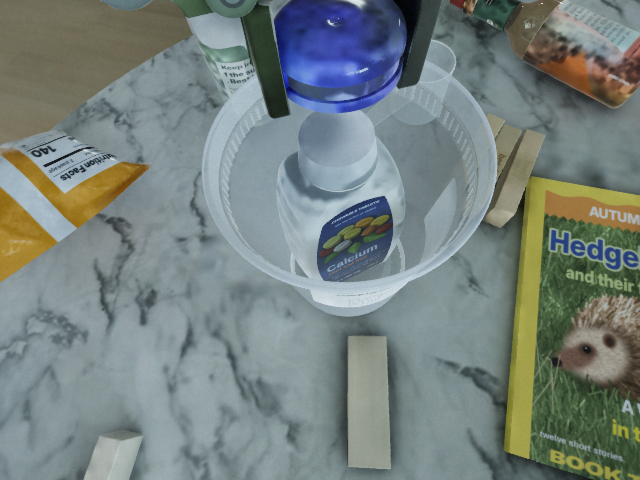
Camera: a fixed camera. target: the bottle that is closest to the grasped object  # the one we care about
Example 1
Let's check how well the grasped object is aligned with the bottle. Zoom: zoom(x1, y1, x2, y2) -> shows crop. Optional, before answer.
zoom(230, 0, 490, 260)
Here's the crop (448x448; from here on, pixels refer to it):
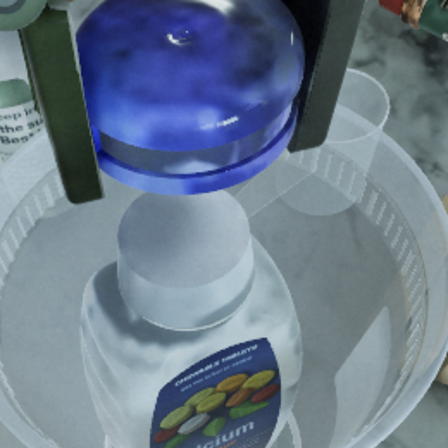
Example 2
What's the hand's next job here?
Swing the grasped object's top 4° closer to the camera, pivoting on its leading end. Shift the grasped object 1.8 mm left and 2.1 mm closer to the camera. Then push it straight on.
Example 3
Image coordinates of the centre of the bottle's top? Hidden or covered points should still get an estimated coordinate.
(183, 232)
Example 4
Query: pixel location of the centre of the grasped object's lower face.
(186, 116)
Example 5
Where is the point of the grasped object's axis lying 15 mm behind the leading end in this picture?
(183, 35)
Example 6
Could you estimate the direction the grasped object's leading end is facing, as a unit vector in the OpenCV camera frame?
[0.08, 0.44, 0.89]
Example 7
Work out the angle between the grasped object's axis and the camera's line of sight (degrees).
52°
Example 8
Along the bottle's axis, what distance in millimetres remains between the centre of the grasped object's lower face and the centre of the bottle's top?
30.0 mm
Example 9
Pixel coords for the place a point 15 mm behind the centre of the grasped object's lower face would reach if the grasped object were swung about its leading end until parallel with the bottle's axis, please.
(183, 40)
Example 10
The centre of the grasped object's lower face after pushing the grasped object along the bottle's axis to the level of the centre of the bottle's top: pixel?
(190, 224)
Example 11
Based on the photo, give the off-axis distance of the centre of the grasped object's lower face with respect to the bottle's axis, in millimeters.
2.8 mm
